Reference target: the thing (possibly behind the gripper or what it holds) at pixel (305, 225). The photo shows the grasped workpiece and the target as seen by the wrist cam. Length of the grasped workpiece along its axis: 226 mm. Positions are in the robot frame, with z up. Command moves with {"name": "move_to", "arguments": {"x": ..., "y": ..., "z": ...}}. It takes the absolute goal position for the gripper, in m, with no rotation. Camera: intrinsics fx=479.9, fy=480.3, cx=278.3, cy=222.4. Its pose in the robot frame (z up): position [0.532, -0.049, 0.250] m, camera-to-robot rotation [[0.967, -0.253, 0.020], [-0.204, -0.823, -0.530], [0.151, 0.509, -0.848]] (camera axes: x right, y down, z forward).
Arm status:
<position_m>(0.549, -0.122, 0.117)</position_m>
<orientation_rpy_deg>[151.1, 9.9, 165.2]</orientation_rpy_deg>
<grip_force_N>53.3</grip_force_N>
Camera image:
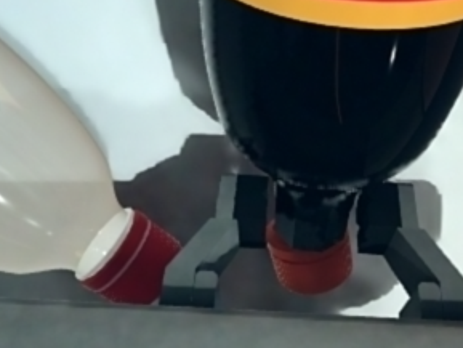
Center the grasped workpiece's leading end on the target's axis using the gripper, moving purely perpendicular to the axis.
{"name": "move_to", "arguments": {"x": 0.548, "y": -0.122, "z": 0.108}}
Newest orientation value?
[151.1, 9.9, 165.2]
